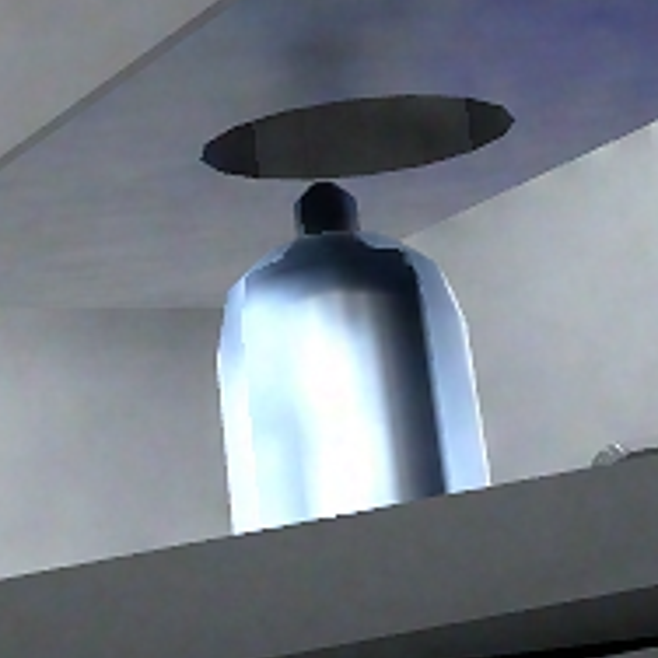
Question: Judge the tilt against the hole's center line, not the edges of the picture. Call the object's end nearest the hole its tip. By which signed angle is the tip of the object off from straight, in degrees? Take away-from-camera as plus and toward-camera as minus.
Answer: +10.4°
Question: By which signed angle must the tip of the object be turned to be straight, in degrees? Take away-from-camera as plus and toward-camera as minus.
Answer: -10.4°
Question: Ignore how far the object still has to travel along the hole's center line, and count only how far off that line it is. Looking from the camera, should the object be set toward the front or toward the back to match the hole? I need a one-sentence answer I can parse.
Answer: It should be set toward the back.
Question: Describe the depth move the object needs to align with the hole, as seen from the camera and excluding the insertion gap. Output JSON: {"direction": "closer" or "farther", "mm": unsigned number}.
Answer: {"direction": "farther", "mm": 2}
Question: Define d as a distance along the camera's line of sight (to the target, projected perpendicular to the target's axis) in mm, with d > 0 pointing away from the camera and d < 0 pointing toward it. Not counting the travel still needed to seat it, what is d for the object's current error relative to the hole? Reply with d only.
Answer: -2
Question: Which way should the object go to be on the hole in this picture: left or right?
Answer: right
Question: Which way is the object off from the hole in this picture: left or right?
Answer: left
